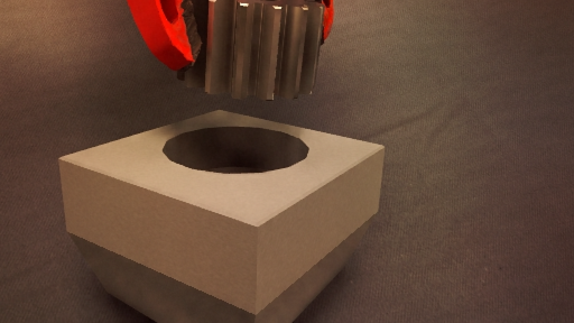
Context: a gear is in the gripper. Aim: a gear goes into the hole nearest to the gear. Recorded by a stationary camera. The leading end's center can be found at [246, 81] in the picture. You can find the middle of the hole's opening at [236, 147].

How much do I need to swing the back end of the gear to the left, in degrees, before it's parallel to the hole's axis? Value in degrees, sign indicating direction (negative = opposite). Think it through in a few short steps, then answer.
Leading end at [246, 81]
20 mm back along its center line: [251, 15]
If it were straight, that would be at [247, 14]
The difference has a component of 4.1 px to the right
At about 3.39 px/mm, that's 4.1 / 3.39 = 1.2 mm
Its back end leans asin(1.2 / 20) = 3° that way, so its leading end points to the left
Answer: 3

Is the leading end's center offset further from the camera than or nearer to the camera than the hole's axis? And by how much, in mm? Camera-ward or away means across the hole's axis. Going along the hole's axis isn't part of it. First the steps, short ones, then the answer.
Leading end at [246, 81], hole at [236, 147]
Gap along the axis ≈ 19.4 mm
Pushed straight in, it lands at [245, 141]
Its miss has a component of 6.1 px further from the camera
Scale that way ≈ 1.0 px/mm
Offset = 6.1 / 1.0 = 6.1 mm
Answer: 6.1 mm further

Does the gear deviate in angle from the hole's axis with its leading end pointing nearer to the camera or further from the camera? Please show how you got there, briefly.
If it were straight, the gear would be seen about 78° from end-on
It's seen about 76° from end-on
Its back end leans 78 - 76 = 2° nearer to the camera, so its leading end points further from the camera
Answer: further
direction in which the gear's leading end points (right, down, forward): [-0.10, 0.92, 0.37]
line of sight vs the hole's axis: 71 degrees
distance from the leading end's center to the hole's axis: 6.8 mm
